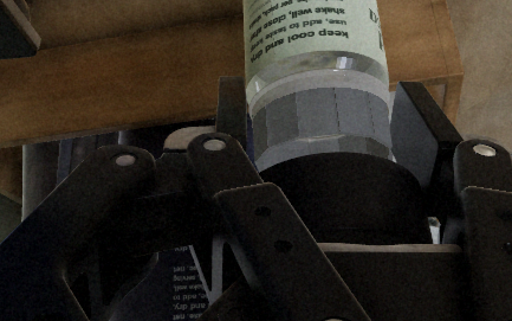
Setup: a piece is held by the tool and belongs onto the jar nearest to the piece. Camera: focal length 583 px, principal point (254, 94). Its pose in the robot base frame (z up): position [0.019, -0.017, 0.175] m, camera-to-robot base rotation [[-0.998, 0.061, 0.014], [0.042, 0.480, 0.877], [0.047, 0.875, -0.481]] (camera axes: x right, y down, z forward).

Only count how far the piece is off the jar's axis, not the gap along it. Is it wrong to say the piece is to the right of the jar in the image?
Yes
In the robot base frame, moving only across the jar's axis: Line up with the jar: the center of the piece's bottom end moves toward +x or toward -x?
-x
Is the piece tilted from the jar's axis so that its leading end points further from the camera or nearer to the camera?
Further
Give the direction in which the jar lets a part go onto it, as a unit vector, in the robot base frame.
[0.00, 0.00, -1.00]
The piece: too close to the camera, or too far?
Too close
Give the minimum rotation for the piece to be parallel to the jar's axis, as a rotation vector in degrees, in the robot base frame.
[-12, -1, 0]
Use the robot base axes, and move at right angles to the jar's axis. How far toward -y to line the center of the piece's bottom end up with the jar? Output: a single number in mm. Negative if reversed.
-20.2
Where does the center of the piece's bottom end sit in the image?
(326, 205)
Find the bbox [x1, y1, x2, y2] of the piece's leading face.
[234, 151, 421, 247]
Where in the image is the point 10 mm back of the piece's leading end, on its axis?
(330, 240)
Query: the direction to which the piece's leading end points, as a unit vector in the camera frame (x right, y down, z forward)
[-0.02, -0.76, 0.65]
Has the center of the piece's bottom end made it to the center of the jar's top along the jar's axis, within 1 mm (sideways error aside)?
No
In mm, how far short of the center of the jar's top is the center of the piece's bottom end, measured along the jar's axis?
20.2 mm
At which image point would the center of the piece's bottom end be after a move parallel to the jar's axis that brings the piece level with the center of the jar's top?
(319, 134)
